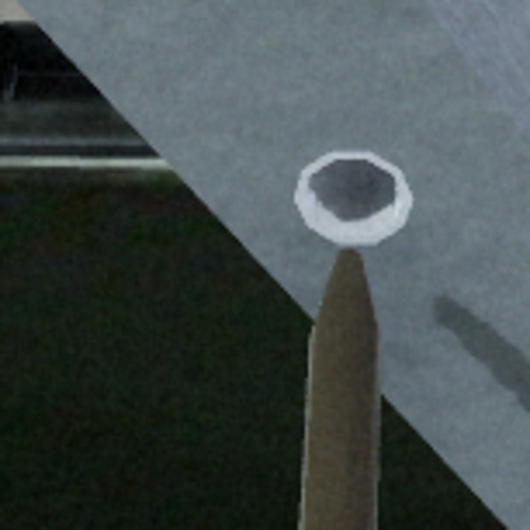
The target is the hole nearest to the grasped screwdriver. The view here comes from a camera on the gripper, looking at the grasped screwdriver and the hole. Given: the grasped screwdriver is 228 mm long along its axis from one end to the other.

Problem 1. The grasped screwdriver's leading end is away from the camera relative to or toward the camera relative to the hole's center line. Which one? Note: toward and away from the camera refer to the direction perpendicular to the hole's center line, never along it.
Away
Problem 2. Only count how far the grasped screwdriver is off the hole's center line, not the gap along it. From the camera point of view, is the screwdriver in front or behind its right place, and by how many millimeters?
Behind, 2.4 mm
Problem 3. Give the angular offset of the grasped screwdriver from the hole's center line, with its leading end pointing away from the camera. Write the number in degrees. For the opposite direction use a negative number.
-3
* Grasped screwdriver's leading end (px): [348, 260]
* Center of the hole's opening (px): [353, 198]
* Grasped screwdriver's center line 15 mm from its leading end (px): [343, 391]
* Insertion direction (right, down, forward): [0.05, -0.76, 0.64]
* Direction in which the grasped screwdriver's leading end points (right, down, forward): [0.04, -0.80, 0.60]
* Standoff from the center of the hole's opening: 4.8 mm
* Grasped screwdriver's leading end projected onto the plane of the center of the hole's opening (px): [350, 223]
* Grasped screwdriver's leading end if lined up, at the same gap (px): [351, 234]
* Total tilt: 3°
